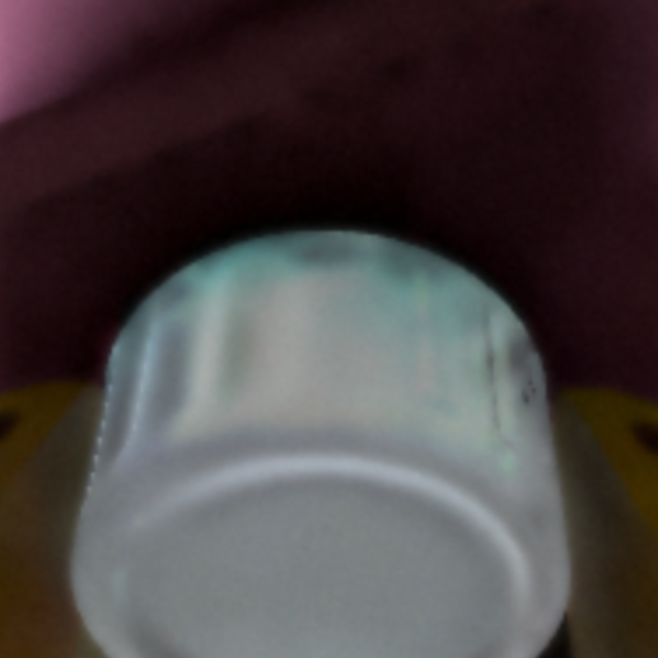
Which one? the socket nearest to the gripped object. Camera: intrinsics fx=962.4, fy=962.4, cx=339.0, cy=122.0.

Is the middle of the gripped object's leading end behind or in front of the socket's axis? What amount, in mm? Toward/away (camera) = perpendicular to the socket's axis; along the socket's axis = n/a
3 mm in front

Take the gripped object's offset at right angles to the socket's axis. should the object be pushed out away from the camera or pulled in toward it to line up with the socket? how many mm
pushed out away from the camera, 3 mm

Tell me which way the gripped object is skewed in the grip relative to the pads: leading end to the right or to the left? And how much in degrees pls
1° left

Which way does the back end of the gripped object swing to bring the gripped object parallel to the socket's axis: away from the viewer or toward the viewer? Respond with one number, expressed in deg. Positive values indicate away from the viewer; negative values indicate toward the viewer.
-4

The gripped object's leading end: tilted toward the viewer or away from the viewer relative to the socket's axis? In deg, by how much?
4° toward

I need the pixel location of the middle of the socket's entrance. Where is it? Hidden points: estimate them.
[319, 411]

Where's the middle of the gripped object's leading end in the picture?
[325, 406]

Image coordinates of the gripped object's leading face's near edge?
[331, 227]

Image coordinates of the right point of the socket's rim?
[546, 417]

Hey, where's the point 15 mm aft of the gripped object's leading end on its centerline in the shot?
[322, 527]

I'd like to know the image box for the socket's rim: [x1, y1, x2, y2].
[91, 215, 547, 572]

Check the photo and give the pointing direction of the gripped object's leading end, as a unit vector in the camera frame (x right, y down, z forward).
[0.01, -0.48, 0.88]

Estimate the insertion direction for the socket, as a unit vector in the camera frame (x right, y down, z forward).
[0.01, -0.42, 0.91]

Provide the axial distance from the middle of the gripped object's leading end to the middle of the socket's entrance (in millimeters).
3

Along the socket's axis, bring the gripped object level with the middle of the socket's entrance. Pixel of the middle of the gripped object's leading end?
[326, 387]

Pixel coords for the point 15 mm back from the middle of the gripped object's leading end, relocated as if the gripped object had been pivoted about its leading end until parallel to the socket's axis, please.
[322, 519]
